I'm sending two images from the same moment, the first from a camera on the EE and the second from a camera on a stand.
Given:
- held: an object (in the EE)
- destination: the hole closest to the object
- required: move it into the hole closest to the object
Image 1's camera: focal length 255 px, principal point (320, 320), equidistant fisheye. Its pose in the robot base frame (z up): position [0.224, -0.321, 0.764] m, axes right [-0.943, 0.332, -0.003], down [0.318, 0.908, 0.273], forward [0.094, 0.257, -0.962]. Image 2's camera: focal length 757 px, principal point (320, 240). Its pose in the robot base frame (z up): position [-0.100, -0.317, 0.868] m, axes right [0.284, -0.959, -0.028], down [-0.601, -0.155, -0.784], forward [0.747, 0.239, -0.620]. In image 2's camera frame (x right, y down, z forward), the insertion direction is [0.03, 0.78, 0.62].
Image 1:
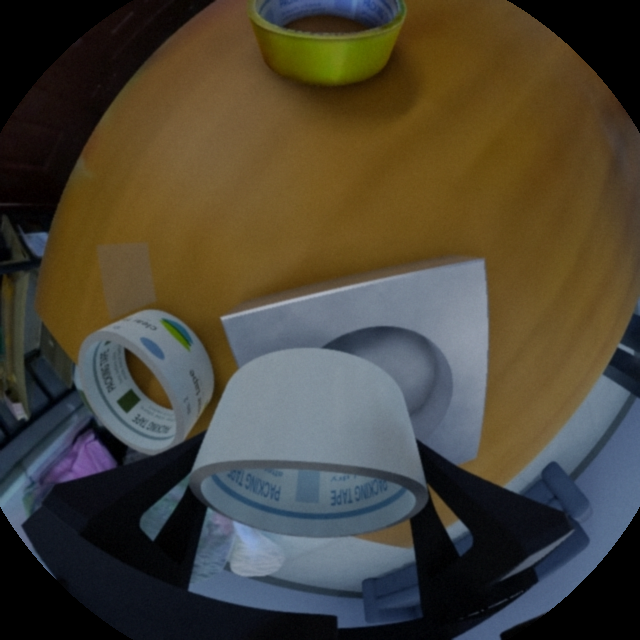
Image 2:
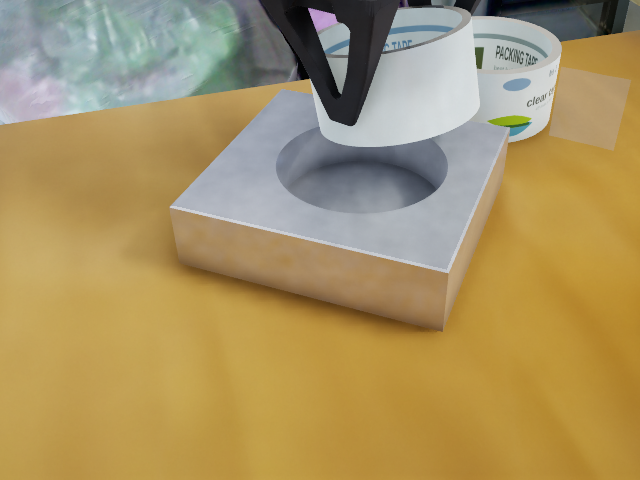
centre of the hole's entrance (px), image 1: (375, 407)
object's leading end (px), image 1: (313, 422)
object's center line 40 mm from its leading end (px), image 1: (307, 502)
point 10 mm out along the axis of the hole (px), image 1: (379, 418)
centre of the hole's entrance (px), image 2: (361, 162)
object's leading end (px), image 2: (398, 113)
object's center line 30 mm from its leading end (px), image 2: (390, 58)
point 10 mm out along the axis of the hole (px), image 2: (361, 146)
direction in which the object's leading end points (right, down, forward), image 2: [0.19, 0.86, 0.48]
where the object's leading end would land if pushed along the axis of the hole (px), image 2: (397, 137)
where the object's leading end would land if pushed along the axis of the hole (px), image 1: (313, 404)

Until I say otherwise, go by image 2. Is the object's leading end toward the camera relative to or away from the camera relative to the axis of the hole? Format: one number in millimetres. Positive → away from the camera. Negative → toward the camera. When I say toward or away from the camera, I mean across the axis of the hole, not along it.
26.2

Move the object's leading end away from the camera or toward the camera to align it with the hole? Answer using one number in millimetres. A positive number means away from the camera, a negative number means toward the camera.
-26.2

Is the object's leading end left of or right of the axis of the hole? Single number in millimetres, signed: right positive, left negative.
18.8

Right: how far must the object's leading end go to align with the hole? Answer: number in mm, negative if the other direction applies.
-18.8

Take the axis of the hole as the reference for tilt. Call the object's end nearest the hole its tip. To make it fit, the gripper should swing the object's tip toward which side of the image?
Left

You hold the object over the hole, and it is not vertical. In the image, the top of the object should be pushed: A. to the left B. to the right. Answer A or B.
B

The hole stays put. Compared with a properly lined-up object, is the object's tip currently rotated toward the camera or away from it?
The tip is rotated 8° toward the camera.

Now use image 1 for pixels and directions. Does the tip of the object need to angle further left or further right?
Further left

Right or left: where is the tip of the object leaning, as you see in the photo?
right
